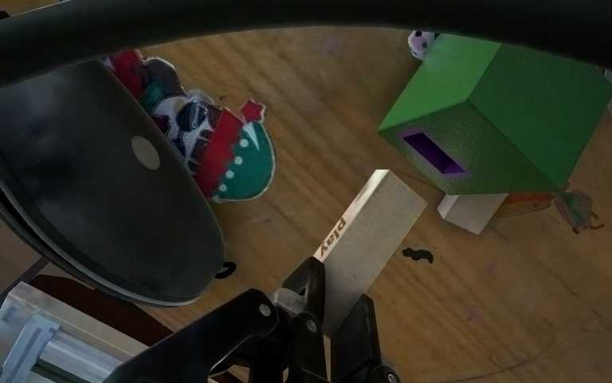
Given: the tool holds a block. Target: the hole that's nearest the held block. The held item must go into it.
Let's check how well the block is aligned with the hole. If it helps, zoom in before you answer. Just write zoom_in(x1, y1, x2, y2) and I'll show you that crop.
zoom_in(290, 70, 540, 320)
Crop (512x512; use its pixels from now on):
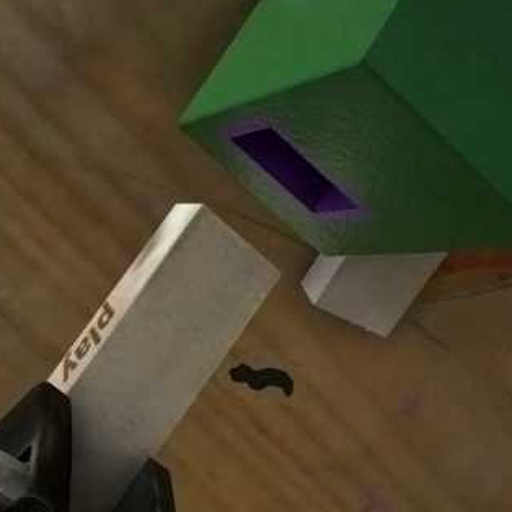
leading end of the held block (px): (228, 237)
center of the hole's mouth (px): (293, 172)
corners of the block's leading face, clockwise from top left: (175, 202), (203, 202), (284, 273), (251, 269)
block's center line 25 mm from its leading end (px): (165, 326)
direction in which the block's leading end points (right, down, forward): [0.60, -0.79, 0.13]
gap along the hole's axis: 15 mm
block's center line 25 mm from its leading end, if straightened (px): (170, 328)
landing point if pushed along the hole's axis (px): (261, 186)
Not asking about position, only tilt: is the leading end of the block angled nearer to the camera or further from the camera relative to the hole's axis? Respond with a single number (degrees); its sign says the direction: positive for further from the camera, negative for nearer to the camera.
-5
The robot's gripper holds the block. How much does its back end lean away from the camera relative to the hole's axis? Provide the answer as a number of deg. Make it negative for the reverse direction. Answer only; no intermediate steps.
5
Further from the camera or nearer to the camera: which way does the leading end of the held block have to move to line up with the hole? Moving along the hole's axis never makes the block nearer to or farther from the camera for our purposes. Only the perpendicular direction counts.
nearer
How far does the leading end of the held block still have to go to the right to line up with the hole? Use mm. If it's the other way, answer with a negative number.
4
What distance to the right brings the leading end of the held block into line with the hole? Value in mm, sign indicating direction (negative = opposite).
4
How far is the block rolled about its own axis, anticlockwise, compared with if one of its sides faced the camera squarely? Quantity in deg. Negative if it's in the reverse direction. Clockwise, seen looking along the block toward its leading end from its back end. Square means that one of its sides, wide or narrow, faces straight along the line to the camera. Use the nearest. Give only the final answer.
-25
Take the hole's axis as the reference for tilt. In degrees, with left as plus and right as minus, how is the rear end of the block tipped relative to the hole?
+3°
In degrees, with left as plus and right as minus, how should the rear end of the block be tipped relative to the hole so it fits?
-3°
